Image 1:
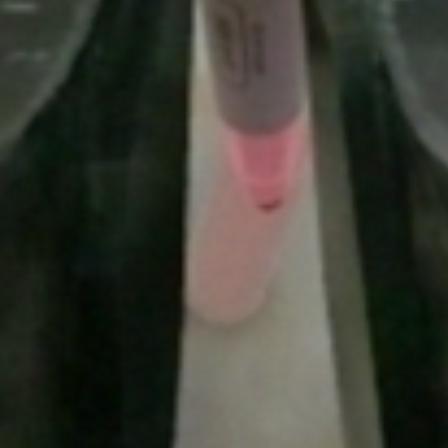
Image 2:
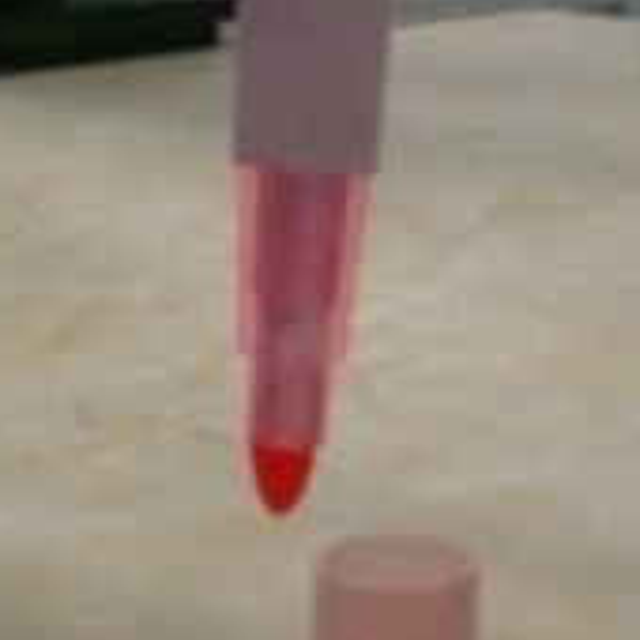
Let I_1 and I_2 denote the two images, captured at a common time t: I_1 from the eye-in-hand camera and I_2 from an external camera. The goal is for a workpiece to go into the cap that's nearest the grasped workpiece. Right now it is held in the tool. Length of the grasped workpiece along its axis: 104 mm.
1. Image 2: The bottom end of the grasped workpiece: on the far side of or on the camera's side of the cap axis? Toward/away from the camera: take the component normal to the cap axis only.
Far side
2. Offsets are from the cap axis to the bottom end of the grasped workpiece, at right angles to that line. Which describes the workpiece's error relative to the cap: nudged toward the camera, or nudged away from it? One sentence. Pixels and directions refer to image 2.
It's nudged away from the camera.
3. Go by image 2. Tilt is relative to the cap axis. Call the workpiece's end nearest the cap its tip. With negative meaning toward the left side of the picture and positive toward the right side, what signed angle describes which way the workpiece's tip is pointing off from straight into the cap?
-3.8°
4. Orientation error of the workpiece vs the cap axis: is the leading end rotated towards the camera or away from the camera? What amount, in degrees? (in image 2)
11.7 degrees towards
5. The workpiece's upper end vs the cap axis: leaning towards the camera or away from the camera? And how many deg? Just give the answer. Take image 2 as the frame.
11.7 degrees away
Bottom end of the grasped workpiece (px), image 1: [267, 205]
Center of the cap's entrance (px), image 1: [271, 143]
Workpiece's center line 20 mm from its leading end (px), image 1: [261, 123]
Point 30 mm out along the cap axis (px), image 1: [316, 16]
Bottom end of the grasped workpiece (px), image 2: [278, 517]
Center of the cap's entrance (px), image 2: [396, 559]
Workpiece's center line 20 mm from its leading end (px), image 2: [297, 255]
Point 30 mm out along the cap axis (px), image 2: [404, 161]
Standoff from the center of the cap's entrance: 1.9 mm
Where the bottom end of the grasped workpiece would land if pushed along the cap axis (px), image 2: [279, 540]
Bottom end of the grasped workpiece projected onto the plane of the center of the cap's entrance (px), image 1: [264, 212]
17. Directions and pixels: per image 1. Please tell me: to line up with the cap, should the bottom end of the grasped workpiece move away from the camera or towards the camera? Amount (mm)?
9.6 mm away
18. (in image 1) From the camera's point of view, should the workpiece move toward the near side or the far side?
Toward the far side.
